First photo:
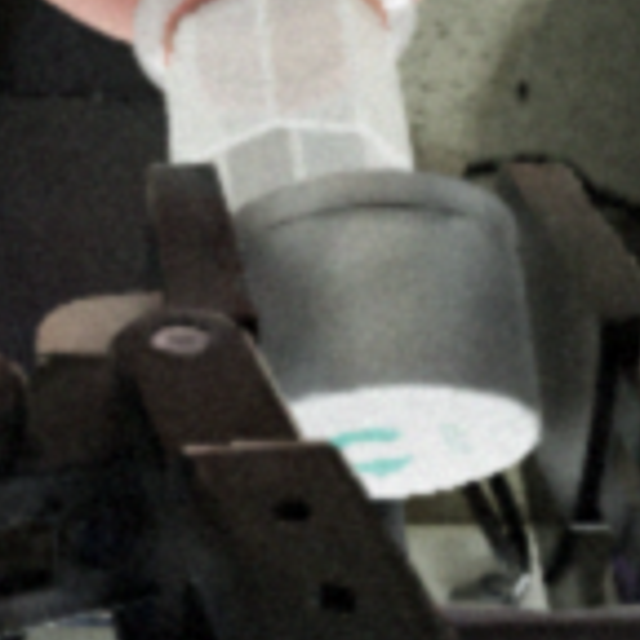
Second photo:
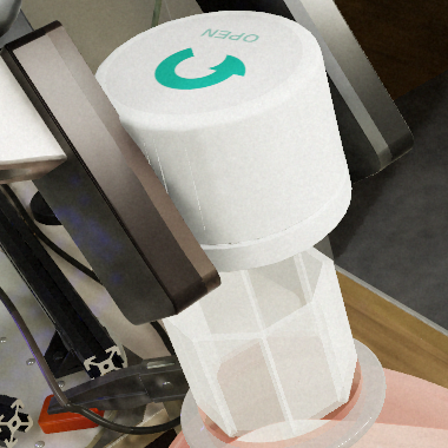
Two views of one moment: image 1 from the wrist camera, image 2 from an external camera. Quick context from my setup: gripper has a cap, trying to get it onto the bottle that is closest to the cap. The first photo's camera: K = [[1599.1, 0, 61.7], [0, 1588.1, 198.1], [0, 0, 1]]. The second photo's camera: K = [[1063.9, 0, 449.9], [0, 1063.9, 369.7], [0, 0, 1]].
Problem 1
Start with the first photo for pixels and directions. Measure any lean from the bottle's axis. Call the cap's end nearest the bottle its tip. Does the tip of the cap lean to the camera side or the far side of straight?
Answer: It leans to the camera side, by 4°.

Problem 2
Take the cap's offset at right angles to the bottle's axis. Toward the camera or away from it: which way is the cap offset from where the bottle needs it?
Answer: Toward

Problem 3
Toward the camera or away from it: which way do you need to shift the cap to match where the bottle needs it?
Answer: Away

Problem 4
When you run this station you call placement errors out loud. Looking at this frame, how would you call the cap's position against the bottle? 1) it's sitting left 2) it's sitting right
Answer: 2

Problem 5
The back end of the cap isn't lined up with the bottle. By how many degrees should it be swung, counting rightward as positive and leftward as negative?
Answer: +2°

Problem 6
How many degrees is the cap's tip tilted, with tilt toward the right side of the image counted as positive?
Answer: 2°

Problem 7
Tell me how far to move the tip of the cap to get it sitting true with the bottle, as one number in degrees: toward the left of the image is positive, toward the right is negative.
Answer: 2°
